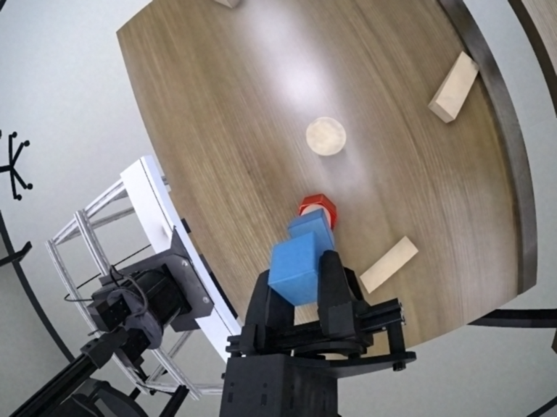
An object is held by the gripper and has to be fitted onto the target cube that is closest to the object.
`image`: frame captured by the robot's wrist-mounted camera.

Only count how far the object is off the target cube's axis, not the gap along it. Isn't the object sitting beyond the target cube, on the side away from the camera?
No

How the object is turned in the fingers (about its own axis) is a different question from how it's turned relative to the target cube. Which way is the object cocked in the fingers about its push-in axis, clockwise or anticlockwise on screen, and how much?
clockwise, 3°

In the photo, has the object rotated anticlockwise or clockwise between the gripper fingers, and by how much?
It has rotated 3° clockwise between the fingers.

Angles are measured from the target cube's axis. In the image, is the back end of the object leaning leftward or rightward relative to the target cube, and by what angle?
Rightward, 9°

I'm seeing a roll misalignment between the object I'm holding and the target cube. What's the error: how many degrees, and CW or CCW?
7° CCW

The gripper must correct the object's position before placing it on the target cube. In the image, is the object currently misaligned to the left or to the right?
To the left

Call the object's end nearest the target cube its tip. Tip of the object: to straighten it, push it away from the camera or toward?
Away

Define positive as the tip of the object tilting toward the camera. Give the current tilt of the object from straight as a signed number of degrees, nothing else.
25

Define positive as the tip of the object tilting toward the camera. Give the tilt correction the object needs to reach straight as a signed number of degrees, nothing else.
-25
